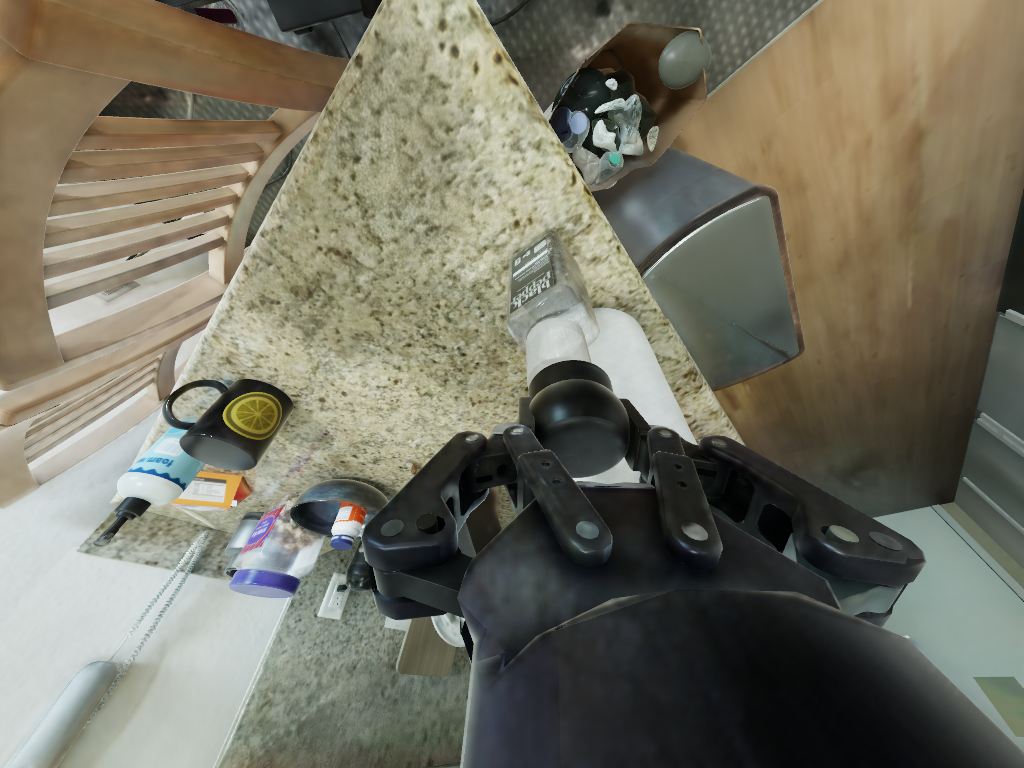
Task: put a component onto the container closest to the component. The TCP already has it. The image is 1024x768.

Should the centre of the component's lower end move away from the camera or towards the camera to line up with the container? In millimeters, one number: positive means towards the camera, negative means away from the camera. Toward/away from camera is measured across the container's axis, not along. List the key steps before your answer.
Leading end at [569, 392], container at [560, 382]
Gap along the axis ≈ 14.1 mm
Pushed straight on, it lands at [566, 376]
Its miss has a component of 5.3 px towards the camera
Scale that way ≈ 1.17 px/mm
Offset = 5.3 / 1.17 = 4.5 mm
Answer: -4.5

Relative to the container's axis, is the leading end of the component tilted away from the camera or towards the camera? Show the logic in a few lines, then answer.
If it were straight, the component would be seen about 47° from end-on
It's seen about 43° from end-on
Its back end leans 47 - 43 = 4° towards the camera, so its leading end points away from the camera
Answer: Away

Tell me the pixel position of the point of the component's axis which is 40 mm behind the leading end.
[578, 449]

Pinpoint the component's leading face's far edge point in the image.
[573, 420]

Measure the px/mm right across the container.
1.6

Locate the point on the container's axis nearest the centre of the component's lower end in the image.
[562, 399]
